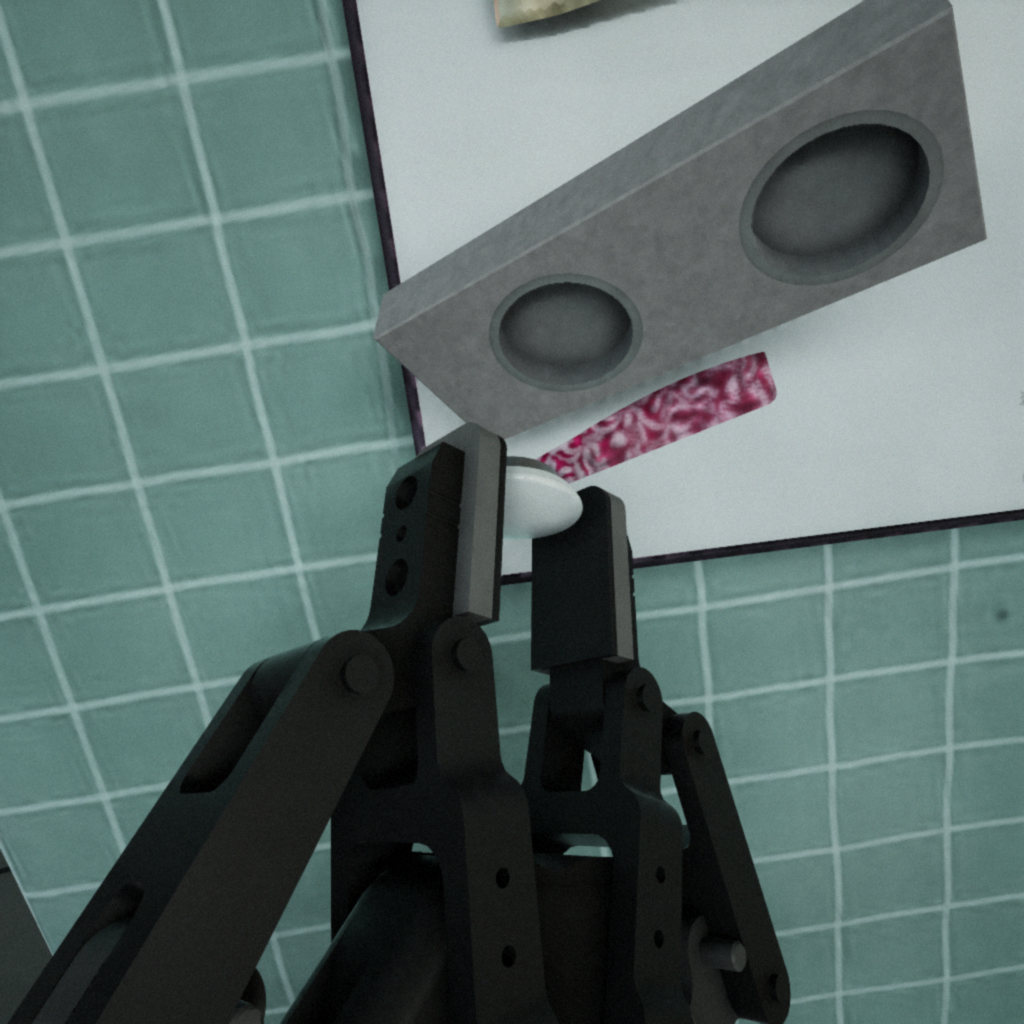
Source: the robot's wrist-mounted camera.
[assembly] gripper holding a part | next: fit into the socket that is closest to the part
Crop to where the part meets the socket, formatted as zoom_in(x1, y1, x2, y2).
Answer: zoom_in(350, 180, 730, 560)
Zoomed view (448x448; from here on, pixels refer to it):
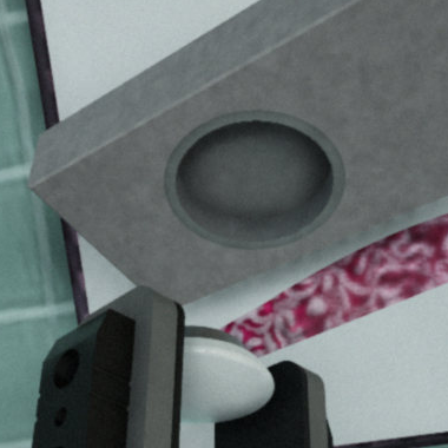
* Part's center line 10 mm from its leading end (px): (190, 402)
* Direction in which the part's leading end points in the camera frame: [0.02, -0.90, 0.43]
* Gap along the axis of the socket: 32.8 mm
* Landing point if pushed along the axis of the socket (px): (199, 223)
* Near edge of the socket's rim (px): (258, 120)

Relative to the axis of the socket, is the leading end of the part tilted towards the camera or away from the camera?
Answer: Towards

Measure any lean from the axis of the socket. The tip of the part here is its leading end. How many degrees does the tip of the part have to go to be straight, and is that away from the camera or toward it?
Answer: 8°, away from the camera
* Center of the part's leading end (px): (192, 352)

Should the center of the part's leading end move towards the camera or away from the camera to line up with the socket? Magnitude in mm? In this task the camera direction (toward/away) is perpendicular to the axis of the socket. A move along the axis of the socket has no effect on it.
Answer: Towards, 10.2 mm

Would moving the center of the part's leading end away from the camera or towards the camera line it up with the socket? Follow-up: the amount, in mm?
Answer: Towards, 10.2 mm
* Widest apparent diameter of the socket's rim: 158 px
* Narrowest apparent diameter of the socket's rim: 121 px

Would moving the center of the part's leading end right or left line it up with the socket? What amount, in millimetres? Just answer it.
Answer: Right, 10.5 mm

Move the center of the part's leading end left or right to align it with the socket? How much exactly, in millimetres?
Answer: Right, 10.5 mm

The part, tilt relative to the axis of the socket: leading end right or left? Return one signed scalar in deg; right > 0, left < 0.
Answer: -1

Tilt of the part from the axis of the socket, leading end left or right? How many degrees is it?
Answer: Left, 1°
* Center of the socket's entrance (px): (253, 186)
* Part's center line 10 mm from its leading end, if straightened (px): (189, 398)
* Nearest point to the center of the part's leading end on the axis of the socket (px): (252, 319)
